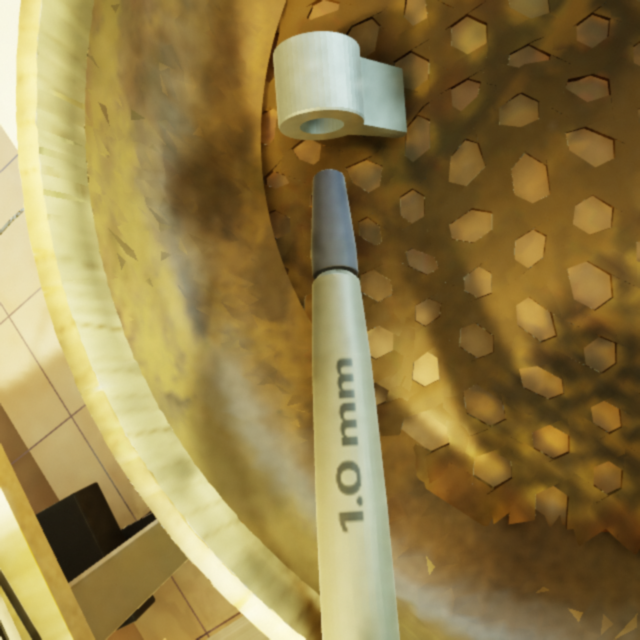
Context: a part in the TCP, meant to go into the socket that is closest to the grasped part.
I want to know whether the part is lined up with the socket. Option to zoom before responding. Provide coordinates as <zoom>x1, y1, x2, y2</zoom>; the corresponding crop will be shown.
<zoom>220, 60, 430, 270</zoom>
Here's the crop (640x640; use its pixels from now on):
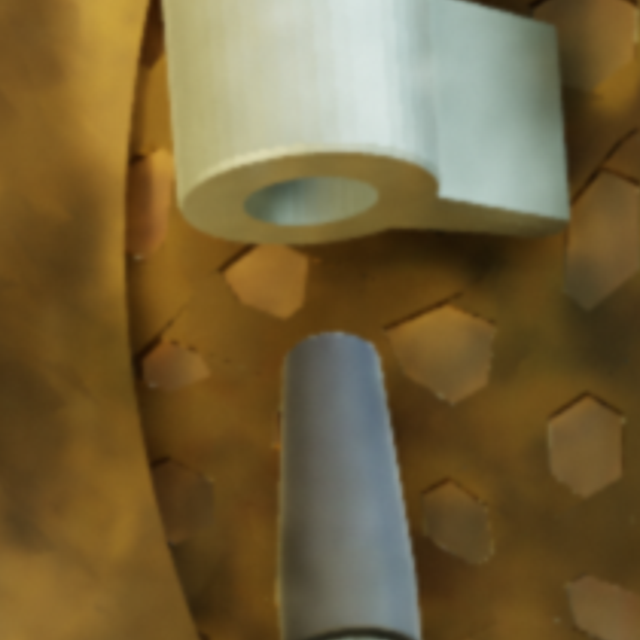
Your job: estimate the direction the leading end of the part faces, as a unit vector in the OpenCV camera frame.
[-0.06, -0.94, 0.34]
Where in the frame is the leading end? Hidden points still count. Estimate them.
(330, 359)
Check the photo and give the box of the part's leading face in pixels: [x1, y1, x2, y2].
[281, 329, 379, 387]
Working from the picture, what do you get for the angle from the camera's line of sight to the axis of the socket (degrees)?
71°
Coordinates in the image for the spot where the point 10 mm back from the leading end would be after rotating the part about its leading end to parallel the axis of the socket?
(340, 496)
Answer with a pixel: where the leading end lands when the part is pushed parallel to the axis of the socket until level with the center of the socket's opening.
(317, 189)
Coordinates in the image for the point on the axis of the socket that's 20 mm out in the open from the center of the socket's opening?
(330, 470)
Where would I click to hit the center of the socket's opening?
(310, 201)
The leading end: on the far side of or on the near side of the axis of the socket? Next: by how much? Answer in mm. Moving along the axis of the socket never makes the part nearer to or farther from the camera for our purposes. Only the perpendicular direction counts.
near side, 2 mm
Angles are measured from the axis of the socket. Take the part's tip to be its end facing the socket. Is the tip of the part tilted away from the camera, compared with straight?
Yes
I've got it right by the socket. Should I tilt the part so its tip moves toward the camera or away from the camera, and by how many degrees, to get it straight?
Tip toward the camera, 21°
